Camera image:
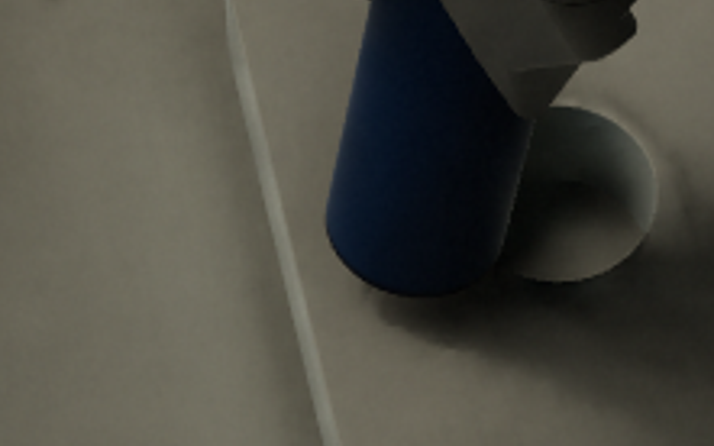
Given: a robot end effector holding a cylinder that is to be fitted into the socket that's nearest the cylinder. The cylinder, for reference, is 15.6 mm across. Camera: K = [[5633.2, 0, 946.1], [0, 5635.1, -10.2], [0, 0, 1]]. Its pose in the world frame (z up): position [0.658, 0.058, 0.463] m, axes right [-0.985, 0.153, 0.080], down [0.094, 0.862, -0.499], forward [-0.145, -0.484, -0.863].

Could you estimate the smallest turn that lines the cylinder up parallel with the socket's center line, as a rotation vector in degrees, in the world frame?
[-7, 9, 0]
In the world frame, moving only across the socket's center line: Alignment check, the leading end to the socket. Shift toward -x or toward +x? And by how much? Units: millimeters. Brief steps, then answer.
Move to the right ≈ 12.4 mm, along [-0.99, 0.13, 0.00]
Move away from the viewer ≈ 5.5 mm, along [-0.13, -0.99, 0.00]
x: 12.4 × -0.99 + 5.5 × -0.13 = -13.0 mm
=> -x, 13.0 mm
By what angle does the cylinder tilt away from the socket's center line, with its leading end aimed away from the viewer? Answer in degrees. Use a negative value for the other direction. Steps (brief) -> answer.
If it were straight, the cylinder would be seen about 28° from end-on
It's seen about 37° from end-on
Its upper end leans 37 - 28 = 9° away from the viewer, so its leading end points toward the viewer
=> -9
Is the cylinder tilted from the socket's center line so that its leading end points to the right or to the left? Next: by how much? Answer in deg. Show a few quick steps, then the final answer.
Leading end at (413, 227)
20 mm back along its center line: (447, 88)
If it were straight, that would be at (413, 116)
The difference has a component of 32.9 px to the right
At about 12.03 px/mm, that's 32.9 / 12.03 = 2.7 mm
Its upper end leans asin(2.7 / 20) = 8° that way, so its leading end points to the left
=> left, 8 degrees
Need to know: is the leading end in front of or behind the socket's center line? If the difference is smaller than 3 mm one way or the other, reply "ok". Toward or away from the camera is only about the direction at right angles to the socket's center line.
in front
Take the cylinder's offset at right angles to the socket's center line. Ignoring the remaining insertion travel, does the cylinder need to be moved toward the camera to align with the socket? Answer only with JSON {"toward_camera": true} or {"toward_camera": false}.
{"toward_camera": false}
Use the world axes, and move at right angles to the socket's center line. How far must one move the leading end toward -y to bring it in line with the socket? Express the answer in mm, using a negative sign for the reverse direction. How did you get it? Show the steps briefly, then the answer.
Move to the right ≈ 12.4 mm, along [-0.99, 0.13, 0.00]
Move away from the viewer ≈ 5.5 mm, along [-0.13, -0.99, 0.00]
y: 12.4 × 0.13 + 5.5 × -0.99 = -3.8 mm
=> +3.8
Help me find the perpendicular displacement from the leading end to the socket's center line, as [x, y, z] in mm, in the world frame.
[-13.0, -3.8, 0.0]
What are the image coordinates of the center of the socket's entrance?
(557, 192)
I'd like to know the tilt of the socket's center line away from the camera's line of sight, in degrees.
28 degrees
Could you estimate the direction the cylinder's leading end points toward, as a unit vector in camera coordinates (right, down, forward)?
[-0.21, 0.61, 0.76]
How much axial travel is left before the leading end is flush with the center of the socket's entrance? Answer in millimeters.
3.4 mm
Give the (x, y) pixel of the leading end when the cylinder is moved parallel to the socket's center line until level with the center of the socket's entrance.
(414, 245)
